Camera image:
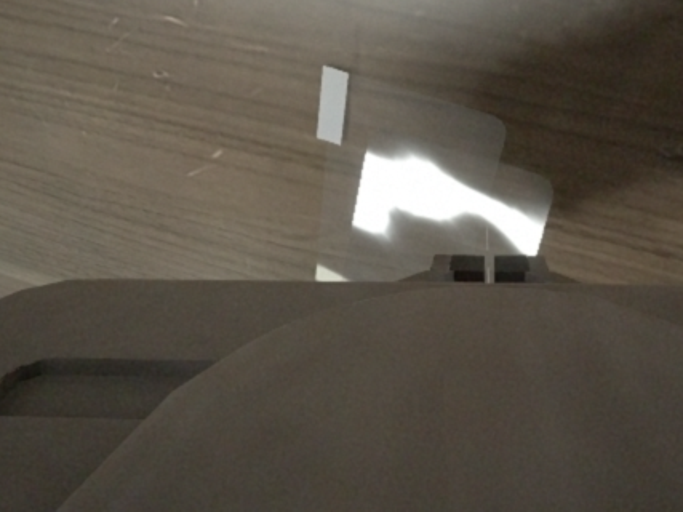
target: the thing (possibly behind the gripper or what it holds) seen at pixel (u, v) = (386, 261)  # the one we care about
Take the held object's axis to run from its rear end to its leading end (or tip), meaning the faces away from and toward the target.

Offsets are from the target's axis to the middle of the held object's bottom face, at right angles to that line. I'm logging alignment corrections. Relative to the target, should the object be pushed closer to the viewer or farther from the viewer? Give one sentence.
It should be pushed closer to the viewer.

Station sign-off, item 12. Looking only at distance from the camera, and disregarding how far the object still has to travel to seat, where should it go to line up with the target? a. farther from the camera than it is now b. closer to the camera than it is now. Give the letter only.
b

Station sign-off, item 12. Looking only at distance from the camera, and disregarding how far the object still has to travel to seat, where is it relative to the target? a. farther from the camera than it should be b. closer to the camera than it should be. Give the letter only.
a

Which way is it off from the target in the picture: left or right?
Right

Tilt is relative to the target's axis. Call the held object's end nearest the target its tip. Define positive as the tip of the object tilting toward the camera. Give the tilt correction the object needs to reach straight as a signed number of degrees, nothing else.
14

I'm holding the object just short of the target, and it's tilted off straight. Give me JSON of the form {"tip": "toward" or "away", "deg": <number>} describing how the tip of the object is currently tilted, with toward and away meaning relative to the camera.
{"tip": "away", "deg": 14}

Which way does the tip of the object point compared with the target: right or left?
Right

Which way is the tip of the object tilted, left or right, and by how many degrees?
Right, 5 degrees
